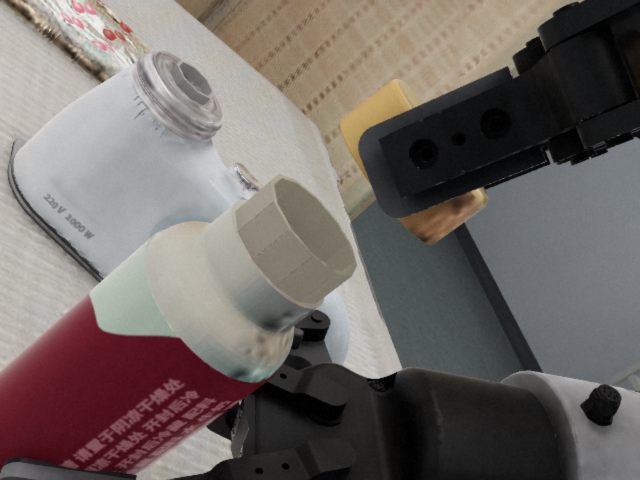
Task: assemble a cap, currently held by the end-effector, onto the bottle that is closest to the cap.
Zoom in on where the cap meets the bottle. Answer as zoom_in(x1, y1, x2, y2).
zoom_in(200, 60, 520, 380)
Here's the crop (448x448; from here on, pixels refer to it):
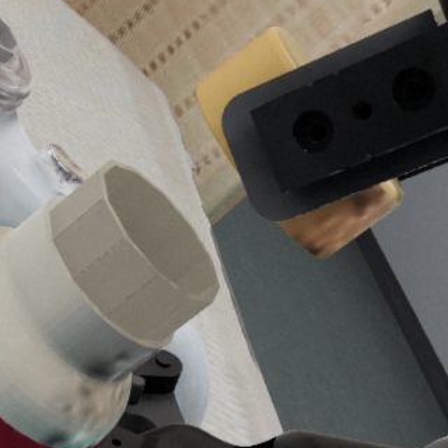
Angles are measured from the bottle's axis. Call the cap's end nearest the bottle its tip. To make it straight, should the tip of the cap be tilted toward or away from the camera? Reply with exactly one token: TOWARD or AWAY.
AWAY
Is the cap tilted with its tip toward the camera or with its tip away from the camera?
It's tilted 3.3° with its tip toward the camera.
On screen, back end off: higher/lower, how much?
Lower, 2.3°
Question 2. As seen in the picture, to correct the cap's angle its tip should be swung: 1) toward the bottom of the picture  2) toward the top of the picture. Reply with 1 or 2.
1
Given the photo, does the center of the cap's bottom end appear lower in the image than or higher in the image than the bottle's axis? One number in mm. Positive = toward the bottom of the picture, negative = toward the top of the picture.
3.2
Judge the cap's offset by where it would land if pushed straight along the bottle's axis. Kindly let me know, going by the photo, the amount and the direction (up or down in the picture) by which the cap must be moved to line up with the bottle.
Up, 3.2 mm
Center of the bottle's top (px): x=161, y=230
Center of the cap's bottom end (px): x=262, y=170
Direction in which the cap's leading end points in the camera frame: [-0.77, 0.57, 0.29]
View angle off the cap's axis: 79.6°
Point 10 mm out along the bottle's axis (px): x=199, y=199
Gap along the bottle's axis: 23.4 mm
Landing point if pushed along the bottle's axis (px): x=171, y=243
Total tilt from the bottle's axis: 4.0°
